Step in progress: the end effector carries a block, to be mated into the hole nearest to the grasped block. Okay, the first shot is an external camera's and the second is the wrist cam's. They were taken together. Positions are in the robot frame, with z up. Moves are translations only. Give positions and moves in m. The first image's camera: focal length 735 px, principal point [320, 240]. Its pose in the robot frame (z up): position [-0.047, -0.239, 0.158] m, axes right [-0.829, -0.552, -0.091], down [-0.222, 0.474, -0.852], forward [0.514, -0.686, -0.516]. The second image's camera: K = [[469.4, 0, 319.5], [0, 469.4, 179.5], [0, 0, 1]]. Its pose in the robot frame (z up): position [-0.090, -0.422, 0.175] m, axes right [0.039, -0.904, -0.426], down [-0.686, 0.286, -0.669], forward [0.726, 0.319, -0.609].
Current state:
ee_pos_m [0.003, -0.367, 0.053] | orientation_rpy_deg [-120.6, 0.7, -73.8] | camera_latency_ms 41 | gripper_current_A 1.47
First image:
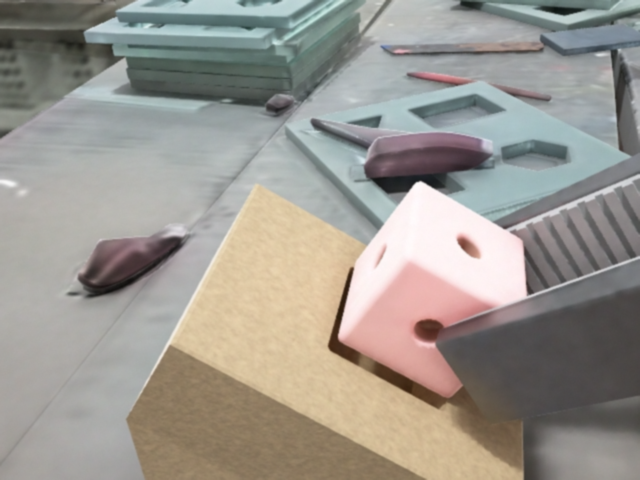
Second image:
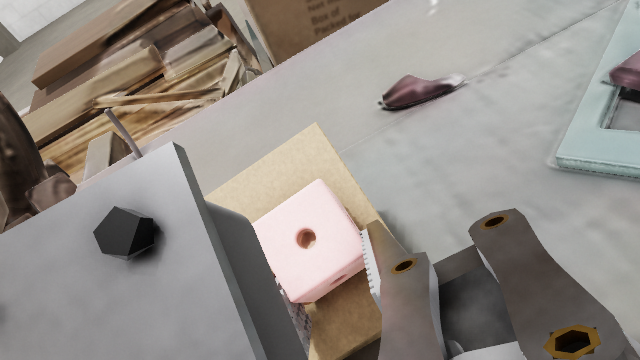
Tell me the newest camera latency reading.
41 ms
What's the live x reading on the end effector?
0.003
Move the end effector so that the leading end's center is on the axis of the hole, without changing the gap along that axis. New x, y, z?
[0.002, -0.364, 0.053]
